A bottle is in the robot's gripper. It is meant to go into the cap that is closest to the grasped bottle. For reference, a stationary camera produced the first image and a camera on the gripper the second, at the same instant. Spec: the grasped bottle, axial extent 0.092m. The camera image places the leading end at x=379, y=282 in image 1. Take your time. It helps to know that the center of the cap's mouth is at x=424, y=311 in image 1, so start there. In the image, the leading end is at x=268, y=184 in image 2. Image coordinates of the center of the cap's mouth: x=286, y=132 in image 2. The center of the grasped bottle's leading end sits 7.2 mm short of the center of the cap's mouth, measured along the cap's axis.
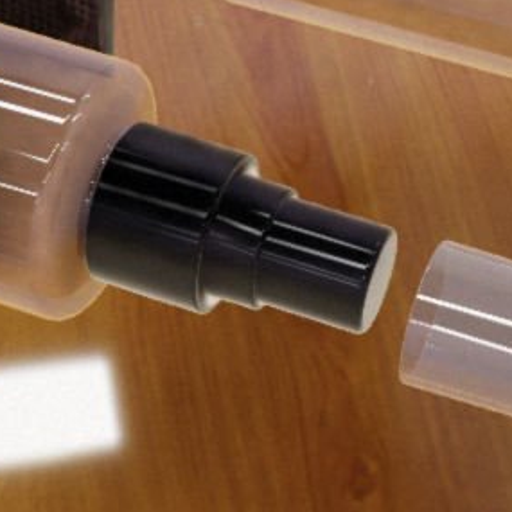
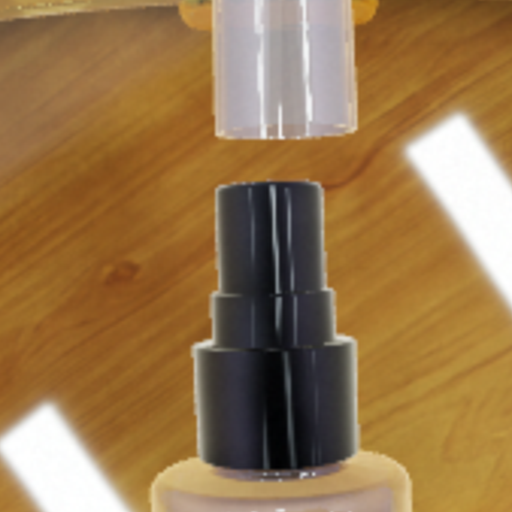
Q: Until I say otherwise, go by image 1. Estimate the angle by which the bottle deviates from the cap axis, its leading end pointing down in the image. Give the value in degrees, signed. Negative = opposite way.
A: +1
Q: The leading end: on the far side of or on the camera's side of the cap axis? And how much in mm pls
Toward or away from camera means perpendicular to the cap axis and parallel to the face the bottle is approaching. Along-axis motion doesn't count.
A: 2 mm to the far side
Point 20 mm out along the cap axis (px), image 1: x=281, y=268
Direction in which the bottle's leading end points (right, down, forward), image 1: [0.93, 0.30, -0.21]
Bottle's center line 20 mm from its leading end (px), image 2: x=273, y=329
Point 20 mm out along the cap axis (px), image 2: x=291, y=276
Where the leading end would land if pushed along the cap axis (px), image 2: x=266, y=133
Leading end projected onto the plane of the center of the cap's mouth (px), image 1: x=431, y=297
